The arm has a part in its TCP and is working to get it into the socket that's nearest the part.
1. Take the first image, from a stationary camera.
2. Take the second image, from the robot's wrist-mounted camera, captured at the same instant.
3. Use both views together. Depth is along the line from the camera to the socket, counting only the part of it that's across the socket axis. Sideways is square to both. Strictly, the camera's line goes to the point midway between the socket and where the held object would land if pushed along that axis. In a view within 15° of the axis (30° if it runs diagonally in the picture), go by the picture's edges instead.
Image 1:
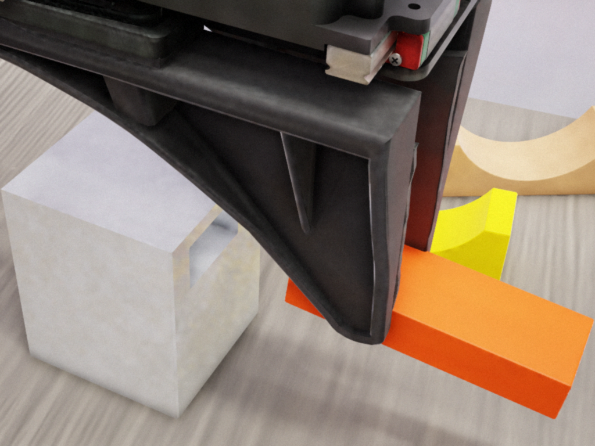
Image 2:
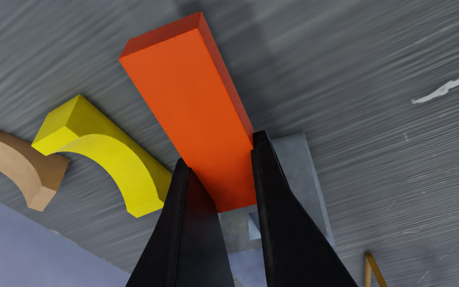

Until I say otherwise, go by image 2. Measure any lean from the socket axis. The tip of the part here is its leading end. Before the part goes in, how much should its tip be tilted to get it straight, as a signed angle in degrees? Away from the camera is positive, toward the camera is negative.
+5°
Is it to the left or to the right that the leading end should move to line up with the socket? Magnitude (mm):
right, 6.0 mm
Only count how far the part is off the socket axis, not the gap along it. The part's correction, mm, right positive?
6.0 mm
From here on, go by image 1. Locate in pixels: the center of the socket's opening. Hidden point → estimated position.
(214, 240)
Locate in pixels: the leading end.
(307, 255)
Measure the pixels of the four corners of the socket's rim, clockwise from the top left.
(238, 192), (237, 232), (190, 289), (188, 248)
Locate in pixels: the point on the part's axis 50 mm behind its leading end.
(478, 328)
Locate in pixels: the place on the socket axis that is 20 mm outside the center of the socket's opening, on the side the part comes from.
(279, 263)
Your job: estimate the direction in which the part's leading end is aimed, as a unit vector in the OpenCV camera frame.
[-0.90, -0.37, 0.24]
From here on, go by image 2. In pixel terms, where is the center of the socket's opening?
(275, 220)
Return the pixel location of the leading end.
(246, 194)
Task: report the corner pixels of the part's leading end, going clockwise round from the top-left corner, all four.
(218, 189), (274, 175), (277, 199), (217, 214)
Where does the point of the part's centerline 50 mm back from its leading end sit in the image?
(197, 103)
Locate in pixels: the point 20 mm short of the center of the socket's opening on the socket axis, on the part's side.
(263, 197)
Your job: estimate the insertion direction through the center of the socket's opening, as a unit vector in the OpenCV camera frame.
[0.35, 0.65, 0.67]
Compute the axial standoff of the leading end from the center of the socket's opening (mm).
25.4 mm
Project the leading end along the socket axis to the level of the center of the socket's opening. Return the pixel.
(263, 224)
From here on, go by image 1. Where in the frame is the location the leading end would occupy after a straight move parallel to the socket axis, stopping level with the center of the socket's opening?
(225, 226)
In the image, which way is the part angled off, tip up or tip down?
Tip up
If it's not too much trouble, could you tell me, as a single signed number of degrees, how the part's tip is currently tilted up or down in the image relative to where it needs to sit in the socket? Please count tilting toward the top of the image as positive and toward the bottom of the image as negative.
+3°
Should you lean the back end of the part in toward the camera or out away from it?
toward
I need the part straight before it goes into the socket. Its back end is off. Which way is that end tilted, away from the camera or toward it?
Away from the camera.
